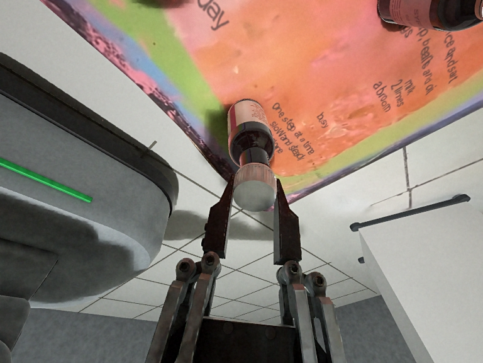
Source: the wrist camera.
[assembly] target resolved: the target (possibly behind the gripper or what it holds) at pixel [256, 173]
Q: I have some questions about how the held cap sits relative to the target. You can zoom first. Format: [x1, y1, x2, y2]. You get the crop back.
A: [200, 120, 300, 220]
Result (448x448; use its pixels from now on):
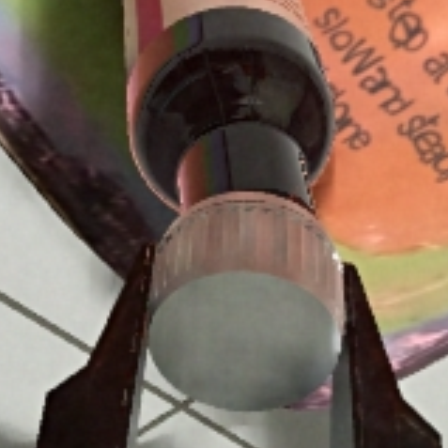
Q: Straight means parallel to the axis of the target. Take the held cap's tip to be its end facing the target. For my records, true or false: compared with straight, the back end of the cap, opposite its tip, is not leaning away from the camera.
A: True
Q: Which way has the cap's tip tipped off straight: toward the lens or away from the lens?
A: Away from the lens, by 6°.
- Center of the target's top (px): (253, 242)
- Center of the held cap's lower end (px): (247, 264)
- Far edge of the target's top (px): (262, 289)
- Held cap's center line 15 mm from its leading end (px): (244, 321)
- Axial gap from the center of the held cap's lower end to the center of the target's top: 6 mm
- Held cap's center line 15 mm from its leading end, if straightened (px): (257, 327)
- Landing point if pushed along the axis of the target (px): (243, 243)
